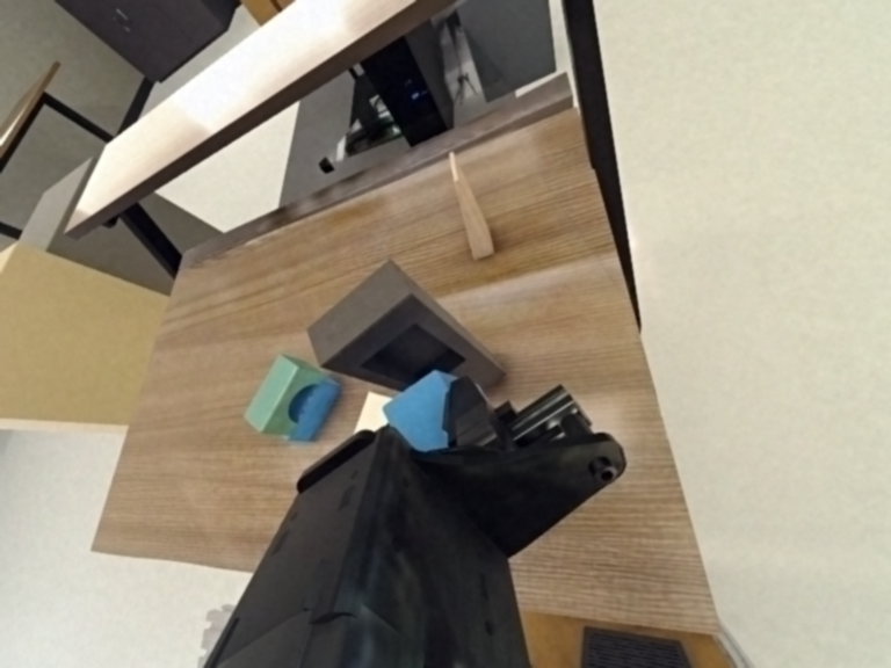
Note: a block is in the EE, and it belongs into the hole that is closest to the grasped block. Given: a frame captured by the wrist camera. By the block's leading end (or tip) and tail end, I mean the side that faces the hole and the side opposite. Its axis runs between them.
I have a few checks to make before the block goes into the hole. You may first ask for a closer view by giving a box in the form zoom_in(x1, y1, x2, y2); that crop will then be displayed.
zoom_in(300, 260, 510, 470)
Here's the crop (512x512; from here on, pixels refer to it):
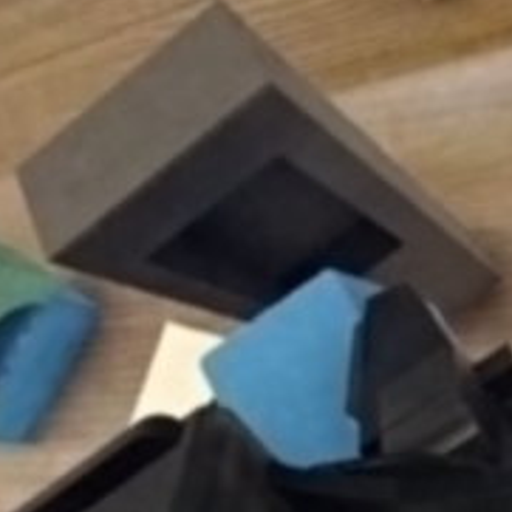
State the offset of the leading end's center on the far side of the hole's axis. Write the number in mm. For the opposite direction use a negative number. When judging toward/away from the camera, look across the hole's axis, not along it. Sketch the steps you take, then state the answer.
Leading end at (331, 326), hole at (293, 250)
Gap along the axis ≈ 19.4 mm
Pushed straight in, it lands at (291, 252)
Its miss has a component of 0.3 px away from the camera
Scale that way ≈ 2.13 px/mm
Offset = 0.3 / 2.13 = 0.1 mm
Answer: +0.1
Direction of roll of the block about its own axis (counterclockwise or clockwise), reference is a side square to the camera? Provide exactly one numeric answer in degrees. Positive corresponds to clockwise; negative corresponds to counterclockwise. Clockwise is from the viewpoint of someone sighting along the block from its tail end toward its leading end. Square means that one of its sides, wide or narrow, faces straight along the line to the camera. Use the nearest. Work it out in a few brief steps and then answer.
Across its leading end, its midline runs from (275, 364) to (390, 286)
Square to the camera, that would run from (268, 362) to (394, 290)
So it's rolled about 18° counterclockwise
Answer: -18
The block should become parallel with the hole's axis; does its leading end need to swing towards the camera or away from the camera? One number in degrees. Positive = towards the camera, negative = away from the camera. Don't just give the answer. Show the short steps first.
If it were straight, the block would be seen about 69° from end-on
It's seen about 75° from end-on
Its tail end leans 75 - 69 = 6° away from the camera, so its leading end points towards the camera
Answer: -6
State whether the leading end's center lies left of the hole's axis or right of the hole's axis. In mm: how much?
left, 0.6 mm
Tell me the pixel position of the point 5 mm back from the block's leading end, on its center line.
(343, 347)
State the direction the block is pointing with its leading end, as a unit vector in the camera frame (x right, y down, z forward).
[-0.48, -0.78, 0.40]
